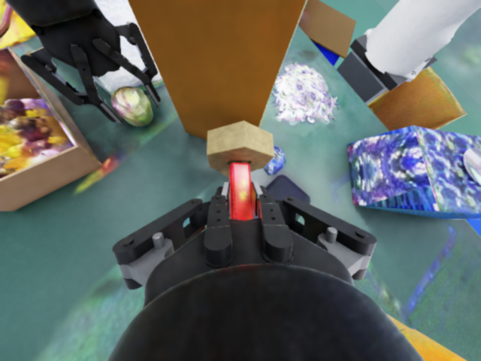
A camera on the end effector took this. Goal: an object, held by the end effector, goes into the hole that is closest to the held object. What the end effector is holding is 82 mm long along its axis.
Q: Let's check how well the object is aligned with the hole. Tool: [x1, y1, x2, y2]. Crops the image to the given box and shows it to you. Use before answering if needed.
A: [200, 150, 300, 250]
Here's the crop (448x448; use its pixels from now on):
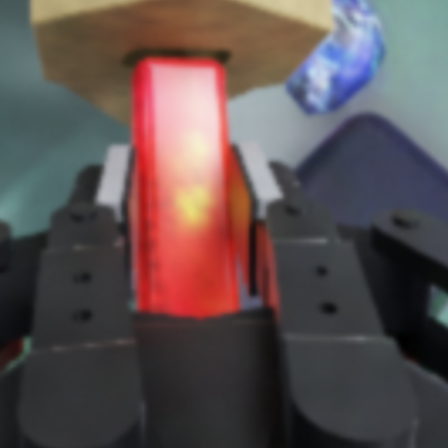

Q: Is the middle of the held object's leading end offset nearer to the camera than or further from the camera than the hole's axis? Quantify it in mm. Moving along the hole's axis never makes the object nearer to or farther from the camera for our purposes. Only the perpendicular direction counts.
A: Can't tell exactly from this view: probably between 15.0 mm nearer and 3.0 mm nearer. I'd look again from closer, or from another side.

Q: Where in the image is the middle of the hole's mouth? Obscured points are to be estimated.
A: (176, 58)

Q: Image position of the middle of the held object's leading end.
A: (177, 61)

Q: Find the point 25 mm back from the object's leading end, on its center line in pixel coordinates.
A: (181, 152)

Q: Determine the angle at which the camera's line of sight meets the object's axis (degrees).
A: 69

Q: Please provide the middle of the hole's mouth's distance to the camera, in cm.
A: 18.0 cm

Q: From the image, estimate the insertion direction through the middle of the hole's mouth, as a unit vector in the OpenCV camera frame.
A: [-0.03, -0.97, 0.23]

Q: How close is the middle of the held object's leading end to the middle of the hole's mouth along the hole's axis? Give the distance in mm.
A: 2.5 mm

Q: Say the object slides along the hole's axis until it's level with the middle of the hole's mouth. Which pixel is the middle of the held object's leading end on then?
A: (177, 53)

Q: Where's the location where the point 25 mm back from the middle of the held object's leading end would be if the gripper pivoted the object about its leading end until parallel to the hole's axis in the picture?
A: (180, 152)

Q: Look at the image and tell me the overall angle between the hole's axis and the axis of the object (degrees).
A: 1
